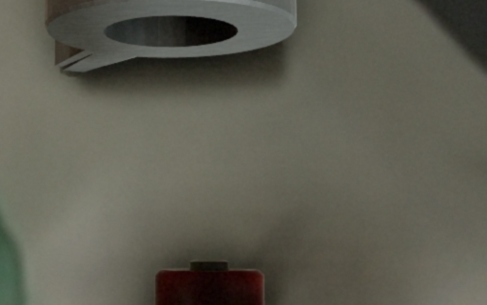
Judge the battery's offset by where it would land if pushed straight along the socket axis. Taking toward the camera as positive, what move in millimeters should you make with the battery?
1.5 mm

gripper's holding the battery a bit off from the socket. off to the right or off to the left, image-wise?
to the right

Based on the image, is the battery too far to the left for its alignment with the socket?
No
